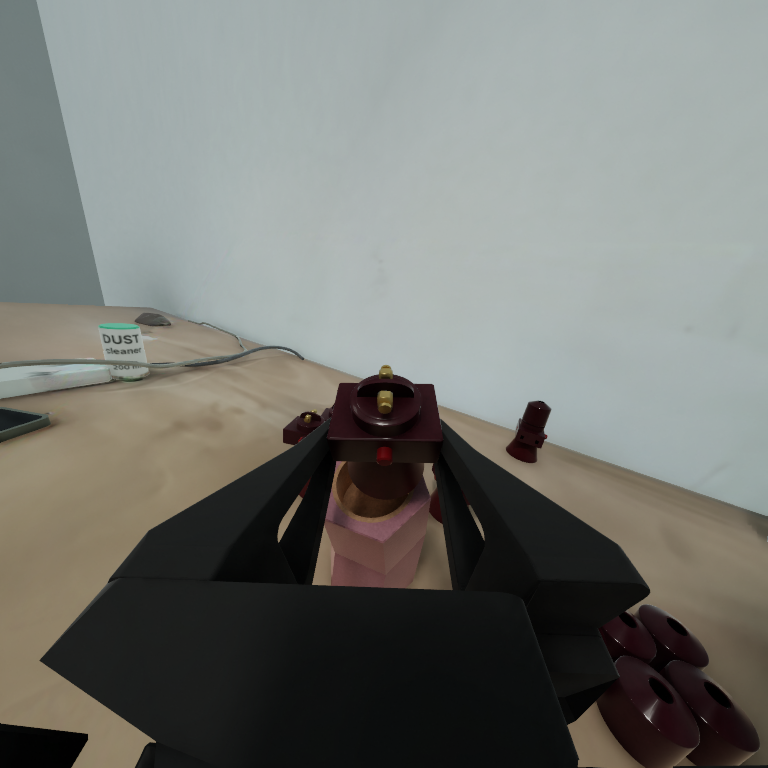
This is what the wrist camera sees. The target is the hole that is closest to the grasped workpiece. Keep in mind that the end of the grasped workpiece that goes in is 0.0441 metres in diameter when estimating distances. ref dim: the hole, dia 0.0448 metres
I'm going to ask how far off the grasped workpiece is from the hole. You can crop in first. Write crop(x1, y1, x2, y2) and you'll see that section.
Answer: crop(260, 260, 530, 530)
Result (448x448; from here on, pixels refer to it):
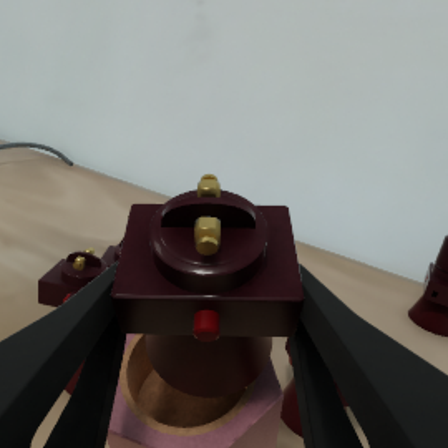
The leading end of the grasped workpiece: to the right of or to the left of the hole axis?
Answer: right
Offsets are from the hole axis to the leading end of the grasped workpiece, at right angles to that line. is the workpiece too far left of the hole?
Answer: no
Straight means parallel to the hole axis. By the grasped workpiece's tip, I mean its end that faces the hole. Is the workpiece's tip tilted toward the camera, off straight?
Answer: No.
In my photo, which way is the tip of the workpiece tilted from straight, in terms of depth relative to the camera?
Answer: Away from the camera
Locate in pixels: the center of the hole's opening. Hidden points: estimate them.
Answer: (188, 364)
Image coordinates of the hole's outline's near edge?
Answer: (191, 427)
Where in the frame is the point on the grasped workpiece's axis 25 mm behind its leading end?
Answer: (208, 292)
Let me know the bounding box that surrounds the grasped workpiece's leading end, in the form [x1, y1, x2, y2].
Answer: [145, 281, 272, 398]
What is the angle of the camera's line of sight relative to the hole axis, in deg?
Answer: 33
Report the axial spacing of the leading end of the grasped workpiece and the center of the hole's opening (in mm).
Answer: 14.0
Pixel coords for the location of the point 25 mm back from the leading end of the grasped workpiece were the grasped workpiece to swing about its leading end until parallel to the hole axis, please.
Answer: (206, 283)
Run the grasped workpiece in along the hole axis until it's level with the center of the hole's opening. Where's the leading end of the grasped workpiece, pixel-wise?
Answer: (210, 356)
